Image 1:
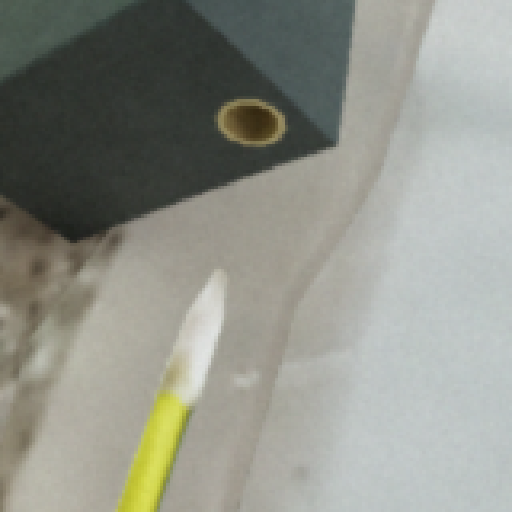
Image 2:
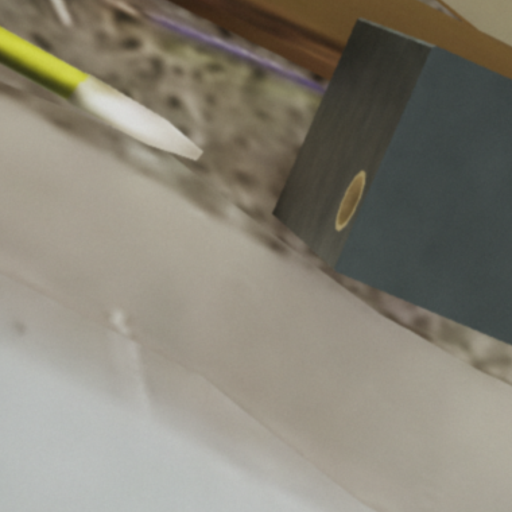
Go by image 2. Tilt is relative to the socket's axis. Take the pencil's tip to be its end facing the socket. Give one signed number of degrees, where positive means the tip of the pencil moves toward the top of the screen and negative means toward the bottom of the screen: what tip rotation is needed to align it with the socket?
6
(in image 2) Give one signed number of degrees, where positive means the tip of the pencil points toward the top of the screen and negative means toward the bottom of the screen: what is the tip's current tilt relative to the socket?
-6
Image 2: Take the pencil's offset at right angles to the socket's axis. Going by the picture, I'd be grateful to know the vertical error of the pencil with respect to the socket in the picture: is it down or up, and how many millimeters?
Down, 3 mm
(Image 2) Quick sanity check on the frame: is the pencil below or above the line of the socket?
Below
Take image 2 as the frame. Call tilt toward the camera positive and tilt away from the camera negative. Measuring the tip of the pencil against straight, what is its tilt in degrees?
+4°
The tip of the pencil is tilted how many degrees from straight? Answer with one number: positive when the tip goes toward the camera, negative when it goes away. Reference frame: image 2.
+4°
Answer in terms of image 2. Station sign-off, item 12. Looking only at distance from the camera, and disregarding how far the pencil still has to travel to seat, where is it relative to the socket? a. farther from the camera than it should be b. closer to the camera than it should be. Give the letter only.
a
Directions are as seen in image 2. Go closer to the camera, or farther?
Closer.
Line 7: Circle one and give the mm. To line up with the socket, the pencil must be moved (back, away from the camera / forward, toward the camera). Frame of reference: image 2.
Forward, toward the camera, 4 mm
